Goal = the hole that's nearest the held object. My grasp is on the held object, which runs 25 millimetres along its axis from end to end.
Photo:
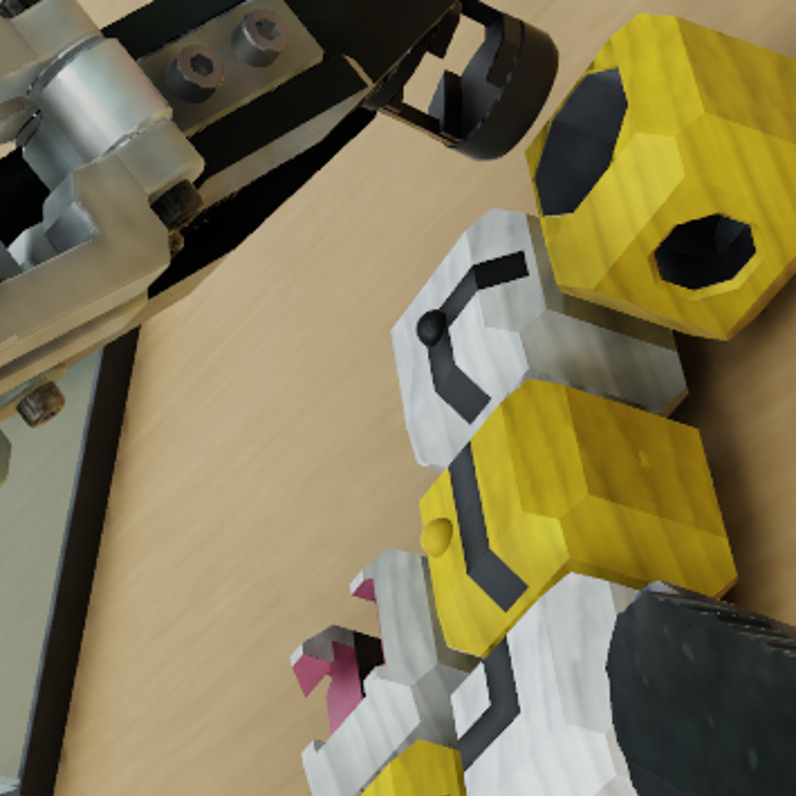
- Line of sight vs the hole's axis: 63.9 deg
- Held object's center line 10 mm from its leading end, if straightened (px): (449, 77)

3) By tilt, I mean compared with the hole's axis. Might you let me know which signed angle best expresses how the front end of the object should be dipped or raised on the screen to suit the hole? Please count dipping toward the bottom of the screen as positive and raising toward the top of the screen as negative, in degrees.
-6.7°

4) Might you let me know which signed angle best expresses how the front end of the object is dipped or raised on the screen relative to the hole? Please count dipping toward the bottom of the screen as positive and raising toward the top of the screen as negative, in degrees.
+6.7°
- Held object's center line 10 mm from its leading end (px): (451, 67)
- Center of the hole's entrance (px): (578, 142)
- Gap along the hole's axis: 5.7 mm
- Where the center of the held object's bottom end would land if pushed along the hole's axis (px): (564, 117)

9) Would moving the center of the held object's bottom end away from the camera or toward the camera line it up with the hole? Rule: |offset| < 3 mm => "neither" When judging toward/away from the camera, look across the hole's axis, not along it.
Toward

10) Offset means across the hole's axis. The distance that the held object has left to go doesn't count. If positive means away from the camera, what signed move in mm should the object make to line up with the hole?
-6.1 mm

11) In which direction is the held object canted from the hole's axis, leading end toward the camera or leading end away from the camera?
Toward

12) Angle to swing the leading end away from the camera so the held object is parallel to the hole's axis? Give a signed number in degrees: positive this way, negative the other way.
+5.9
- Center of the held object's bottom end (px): (523, 103)
